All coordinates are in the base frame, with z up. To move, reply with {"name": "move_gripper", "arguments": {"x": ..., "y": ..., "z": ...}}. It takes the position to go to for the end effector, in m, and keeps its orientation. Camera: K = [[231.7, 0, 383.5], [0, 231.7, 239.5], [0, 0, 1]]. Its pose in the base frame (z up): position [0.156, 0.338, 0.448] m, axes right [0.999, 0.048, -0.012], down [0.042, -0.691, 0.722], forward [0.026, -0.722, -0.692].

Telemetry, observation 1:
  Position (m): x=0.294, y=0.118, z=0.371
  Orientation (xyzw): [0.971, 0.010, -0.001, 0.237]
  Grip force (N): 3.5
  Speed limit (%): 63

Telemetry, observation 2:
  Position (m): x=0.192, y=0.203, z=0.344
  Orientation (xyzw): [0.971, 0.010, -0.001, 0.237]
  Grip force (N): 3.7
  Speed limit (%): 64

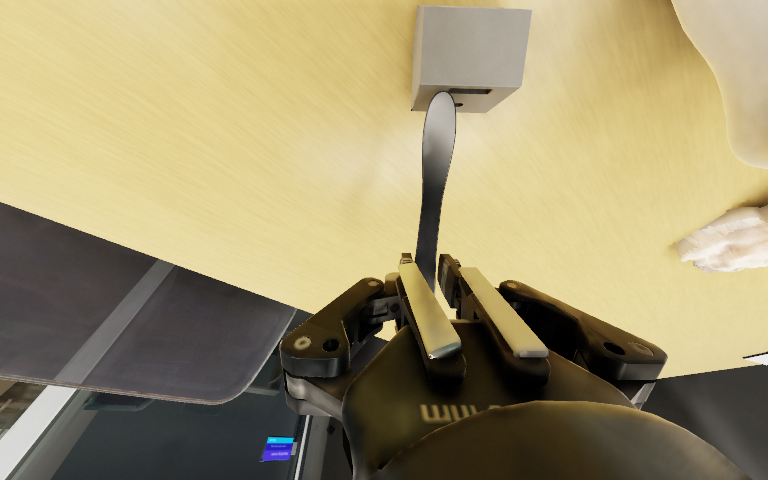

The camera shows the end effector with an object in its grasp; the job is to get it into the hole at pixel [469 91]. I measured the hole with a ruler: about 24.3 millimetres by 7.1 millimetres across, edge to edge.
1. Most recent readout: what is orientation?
[0.971, 0.010, -0.001, 0.237]

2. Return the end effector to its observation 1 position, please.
{"name": "move_gripper", "arguments": {"x": 0.294, "y": 0.118, "z": 0.371}}
